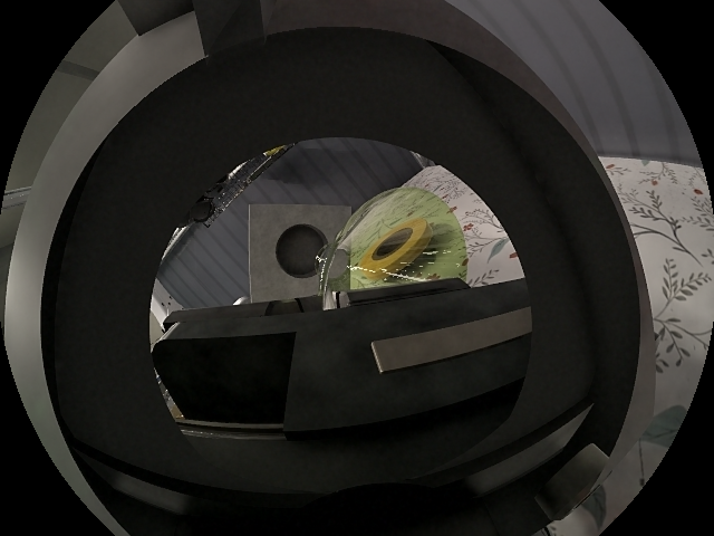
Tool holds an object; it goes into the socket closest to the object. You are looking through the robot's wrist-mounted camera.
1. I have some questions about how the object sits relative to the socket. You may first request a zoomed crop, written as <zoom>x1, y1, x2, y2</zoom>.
<zoom>240, 170, 450, 380</zoom>
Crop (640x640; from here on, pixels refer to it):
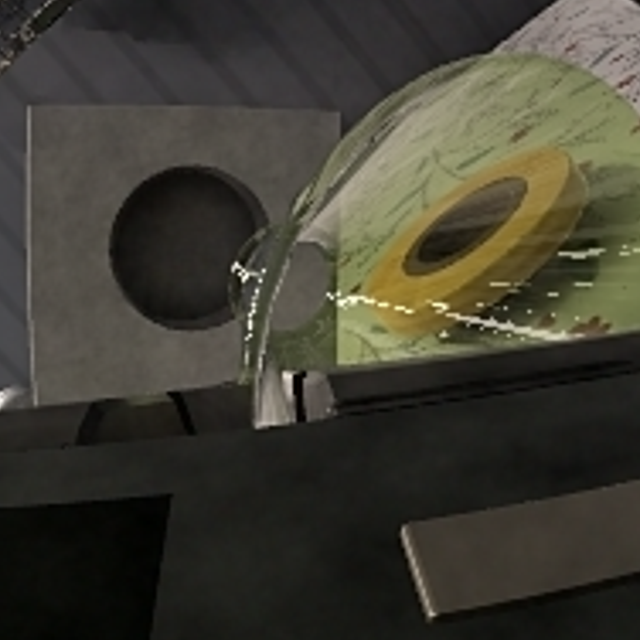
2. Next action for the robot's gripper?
Tilt the object's tail end 14° left and 5° up in the image, pivoting on its leading end. Move the object 21.3 mm left and 8.4 mm up in the image. Then guide it straight in.
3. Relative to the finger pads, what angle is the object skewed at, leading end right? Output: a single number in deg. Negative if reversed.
-26
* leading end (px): (285, 283)
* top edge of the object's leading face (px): (287, 220)
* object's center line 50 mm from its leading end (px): (410, 328)
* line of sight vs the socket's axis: 7°
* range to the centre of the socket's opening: 18.5 cm
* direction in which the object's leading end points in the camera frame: [-0.54, -0.18, 0.82]
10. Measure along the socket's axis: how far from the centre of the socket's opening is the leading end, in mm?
Can't tell exactly from nearly end-on: roughly 0 to 11 mm. A look from the side would settle it.
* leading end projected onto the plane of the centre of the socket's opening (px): (278, 280)
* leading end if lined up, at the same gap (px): (196, 250)
